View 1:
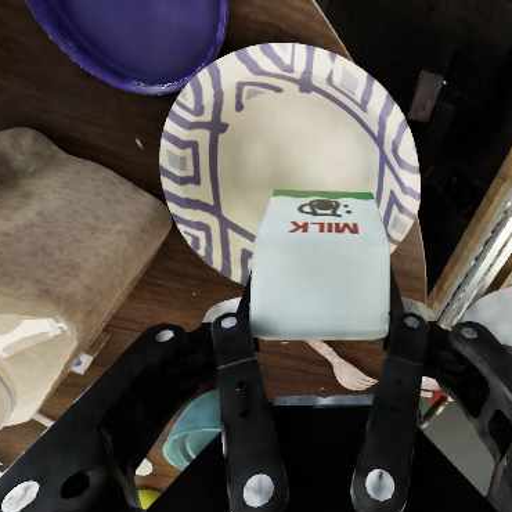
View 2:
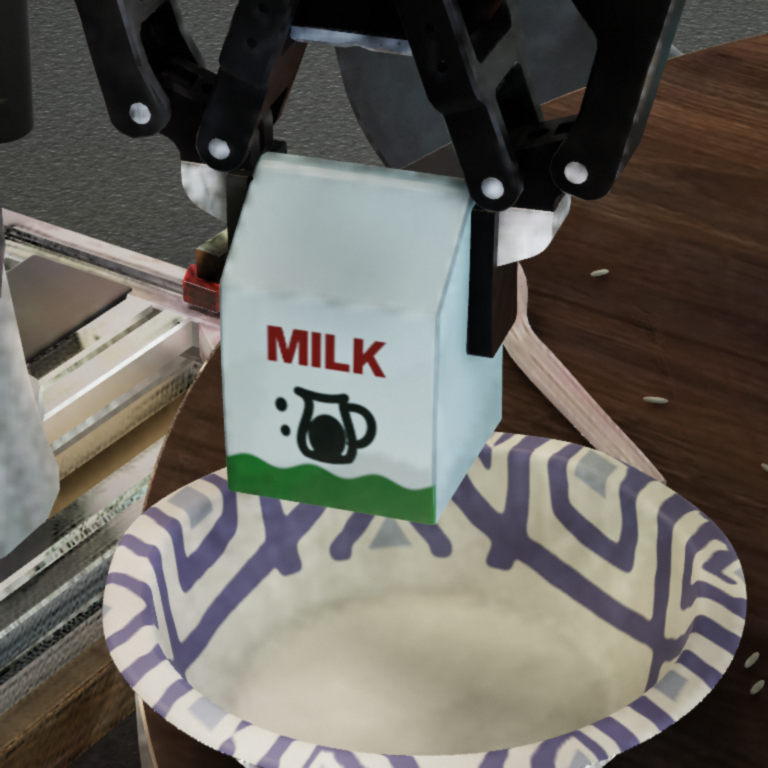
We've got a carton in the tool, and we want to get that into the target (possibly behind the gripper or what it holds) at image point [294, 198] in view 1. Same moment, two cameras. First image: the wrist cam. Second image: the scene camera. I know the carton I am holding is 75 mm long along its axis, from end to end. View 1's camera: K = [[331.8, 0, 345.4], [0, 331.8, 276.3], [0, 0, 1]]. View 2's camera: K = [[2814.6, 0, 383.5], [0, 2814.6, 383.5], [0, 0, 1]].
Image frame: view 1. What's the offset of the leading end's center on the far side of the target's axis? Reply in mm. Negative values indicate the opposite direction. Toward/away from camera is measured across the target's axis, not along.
7.1

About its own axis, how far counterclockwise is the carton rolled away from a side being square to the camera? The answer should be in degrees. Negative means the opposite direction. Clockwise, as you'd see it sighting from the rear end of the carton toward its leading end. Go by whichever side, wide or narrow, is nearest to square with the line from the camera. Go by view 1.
-1

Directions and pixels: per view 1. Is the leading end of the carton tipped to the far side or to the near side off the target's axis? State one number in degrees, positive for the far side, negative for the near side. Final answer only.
-1

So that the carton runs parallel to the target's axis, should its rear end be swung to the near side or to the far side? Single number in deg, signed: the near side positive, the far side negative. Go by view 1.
1

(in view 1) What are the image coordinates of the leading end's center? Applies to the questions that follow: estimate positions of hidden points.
(322, 233)

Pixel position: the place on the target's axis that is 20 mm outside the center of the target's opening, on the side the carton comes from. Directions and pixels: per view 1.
(292, 212)

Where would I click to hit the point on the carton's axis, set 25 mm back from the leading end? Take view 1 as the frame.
(322, 258)

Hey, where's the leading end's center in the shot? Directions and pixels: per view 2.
(366, 457)

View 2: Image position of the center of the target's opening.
(424, 586)

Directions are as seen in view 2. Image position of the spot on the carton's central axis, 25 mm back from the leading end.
(365, 364)

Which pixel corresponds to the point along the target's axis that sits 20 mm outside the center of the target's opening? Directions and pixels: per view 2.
(424, 514)

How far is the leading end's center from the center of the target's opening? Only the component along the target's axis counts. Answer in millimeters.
27.2 mm

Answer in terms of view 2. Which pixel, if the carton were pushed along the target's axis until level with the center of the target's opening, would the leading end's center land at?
(368, 554)

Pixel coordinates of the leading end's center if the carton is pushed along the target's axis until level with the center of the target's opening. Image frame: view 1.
(323, 213)

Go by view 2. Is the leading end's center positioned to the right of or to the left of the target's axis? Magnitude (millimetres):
13.3 mm left

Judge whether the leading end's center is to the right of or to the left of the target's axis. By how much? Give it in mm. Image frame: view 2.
13.3 mm left
